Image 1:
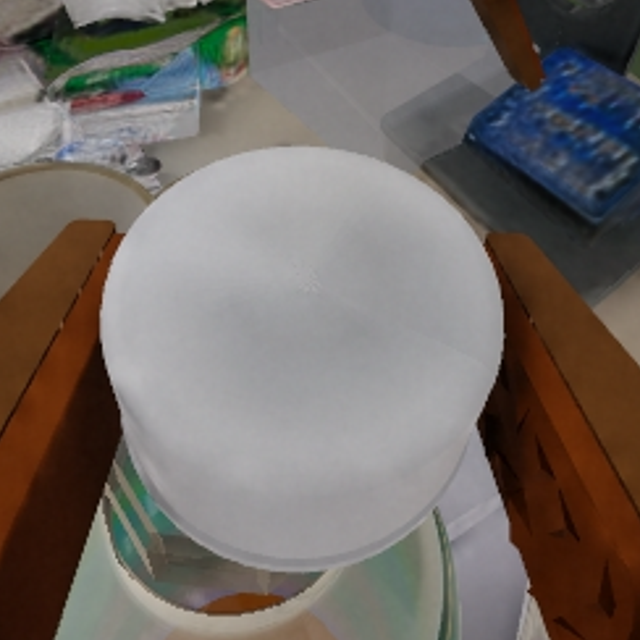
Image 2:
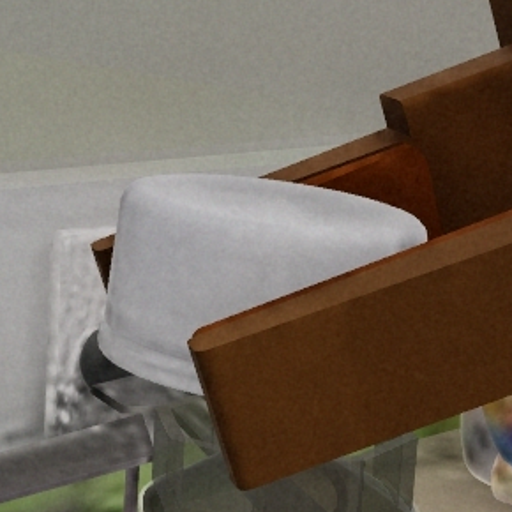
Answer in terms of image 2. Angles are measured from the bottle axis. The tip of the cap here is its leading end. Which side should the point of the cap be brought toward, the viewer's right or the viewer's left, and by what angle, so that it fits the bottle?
The viewer's right, 4°
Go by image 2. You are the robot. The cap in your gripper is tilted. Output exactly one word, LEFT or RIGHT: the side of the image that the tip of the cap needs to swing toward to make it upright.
RIGHT
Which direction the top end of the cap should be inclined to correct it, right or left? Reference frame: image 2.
It should be inclined to the left.
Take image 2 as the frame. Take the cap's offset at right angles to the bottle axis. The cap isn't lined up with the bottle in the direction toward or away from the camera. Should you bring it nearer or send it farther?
Nearer
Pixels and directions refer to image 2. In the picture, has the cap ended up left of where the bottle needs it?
Yes
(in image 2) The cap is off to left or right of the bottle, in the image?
Left
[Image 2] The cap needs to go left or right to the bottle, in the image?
Right
